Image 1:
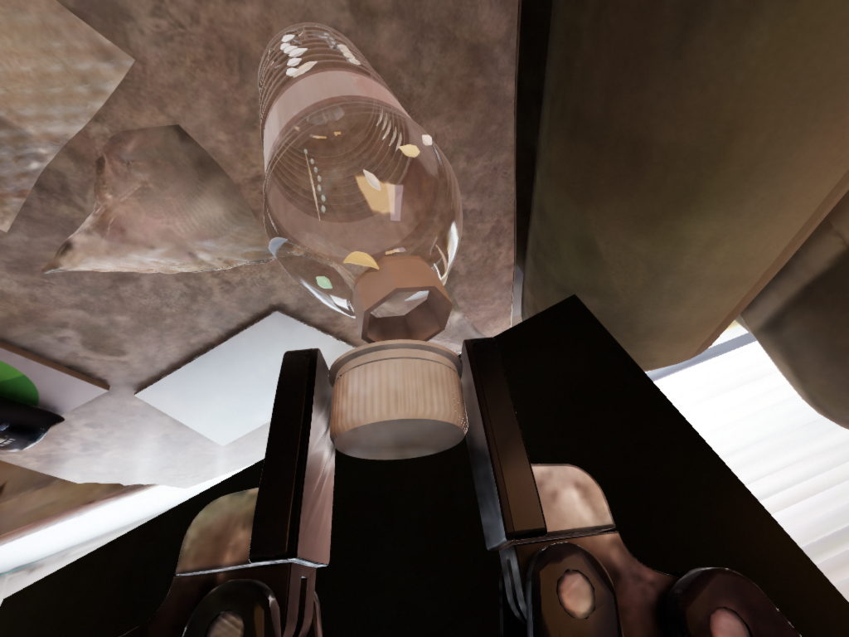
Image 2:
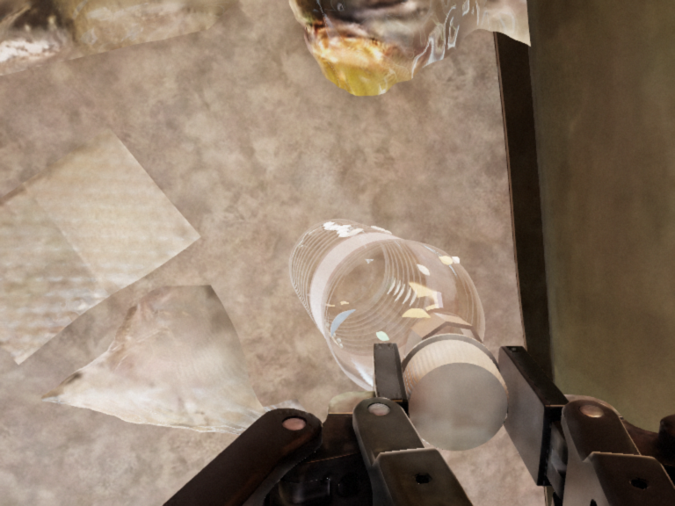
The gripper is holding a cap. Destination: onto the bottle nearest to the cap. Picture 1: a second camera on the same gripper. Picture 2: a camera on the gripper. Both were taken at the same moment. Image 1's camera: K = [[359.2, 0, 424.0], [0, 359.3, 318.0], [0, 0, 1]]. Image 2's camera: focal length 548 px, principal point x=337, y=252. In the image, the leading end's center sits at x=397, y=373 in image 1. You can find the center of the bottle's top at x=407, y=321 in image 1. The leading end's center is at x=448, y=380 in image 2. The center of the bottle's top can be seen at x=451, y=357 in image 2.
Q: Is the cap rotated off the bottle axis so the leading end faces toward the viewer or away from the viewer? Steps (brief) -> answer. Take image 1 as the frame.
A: Leading end at x=397, y=373
10 mm back along its center line: x=399, y=415
If it were straight, that would be at x=409, y=411
The difference has a component of 1.6 px away from the viewer
At about 2.15 px/mm, that's 1.6 / 2.15 = 0.7 mm
Its rear end leans asin(0.7 / 10) = 4° that way, so its leading end points toward the viewer
Answer: toward
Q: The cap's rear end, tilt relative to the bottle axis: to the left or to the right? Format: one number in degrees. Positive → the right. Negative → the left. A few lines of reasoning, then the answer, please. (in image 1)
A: Leading end at x=397, y=373
10 mm back along its center line: x=399, y=415
If it were straight, that would be at x=409, y=411
The difference has a component of 11.0 px to the left
At about 4.7 px/mm, that's 11.0 / 4.7 = 2.3 mm
Its rear end leans asin(2.3 / 10) = 13° that way, so its leading end points to the right
Answer: -13
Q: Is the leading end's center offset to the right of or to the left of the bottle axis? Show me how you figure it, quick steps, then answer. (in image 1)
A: Leading end at x=397, y=373, bottle at x=407, y=321
Gap along the axis ≈ 12.4 mm
Pushed straight on, it lands at x=384, y=334
Its miss has a component of 25.9 px to the left
Scale that way ≈ 3.98 px/mm
Offset = 25.9 / 3.98 = 6.5 mm
Answer: left
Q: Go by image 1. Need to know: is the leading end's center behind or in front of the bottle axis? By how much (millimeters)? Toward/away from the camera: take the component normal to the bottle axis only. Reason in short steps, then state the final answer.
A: Image 1: leading end at x=397, y=373, bottle at x=407, y=321
Image 2: leading end at x=448, y=380, bottle at x=451, y=357
Let g be the gap along the axis, d the offset away from image 1's camera, and s the offset to the right in image 1
s ≈ -6.5 mm
In image 1 it looks 10.5 mm out along the axis: 0.77 g + 0.64 d + 0.03 s = 10.5
In image 2 it looks 6.1 mm across the axis (down is positive): 0.67 d - 0.74 s = 6.1
Solving: g = 12.3 mm, d = 1.9 mm
Answer: behind, 1.9 mm
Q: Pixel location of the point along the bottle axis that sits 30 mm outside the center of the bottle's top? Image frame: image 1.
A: x=449, y=429
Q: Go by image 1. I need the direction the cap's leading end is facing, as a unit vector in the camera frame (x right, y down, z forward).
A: [-0.09, -0.81, 0.58]
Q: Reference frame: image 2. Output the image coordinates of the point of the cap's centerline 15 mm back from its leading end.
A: x=457, y=406
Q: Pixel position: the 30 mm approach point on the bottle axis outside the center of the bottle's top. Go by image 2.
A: x=495, y=392
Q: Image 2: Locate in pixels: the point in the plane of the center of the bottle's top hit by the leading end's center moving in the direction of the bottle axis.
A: x=432, y=367
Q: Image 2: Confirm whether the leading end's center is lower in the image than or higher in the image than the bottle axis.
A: lower
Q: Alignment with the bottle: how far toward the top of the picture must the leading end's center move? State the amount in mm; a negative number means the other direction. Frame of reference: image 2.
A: 2.7
